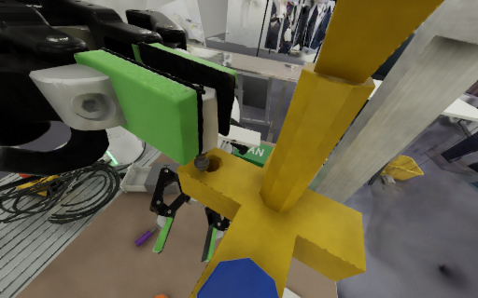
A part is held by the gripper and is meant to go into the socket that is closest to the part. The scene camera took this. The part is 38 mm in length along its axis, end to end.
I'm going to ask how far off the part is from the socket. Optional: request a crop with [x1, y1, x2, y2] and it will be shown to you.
[130, 130, 230, 230]
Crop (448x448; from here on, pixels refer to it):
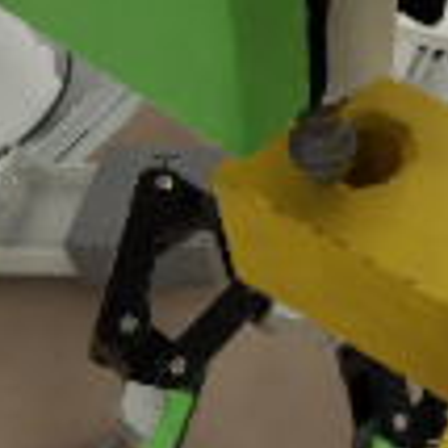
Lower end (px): (327, 175)
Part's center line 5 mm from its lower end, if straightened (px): (324, 144)

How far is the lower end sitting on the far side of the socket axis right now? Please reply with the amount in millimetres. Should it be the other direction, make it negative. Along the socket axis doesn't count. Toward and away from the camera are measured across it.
-4.8

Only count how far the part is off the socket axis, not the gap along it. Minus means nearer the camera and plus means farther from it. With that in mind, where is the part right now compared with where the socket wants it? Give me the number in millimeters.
-4.8 mm
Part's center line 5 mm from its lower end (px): (322, 142)

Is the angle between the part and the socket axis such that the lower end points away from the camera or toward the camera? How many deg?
Toward, 3.1 deg
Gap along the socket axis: 1.4 mm
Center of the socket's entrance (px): (363, 148)
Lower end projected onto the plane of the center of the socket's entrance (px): (327, 183)
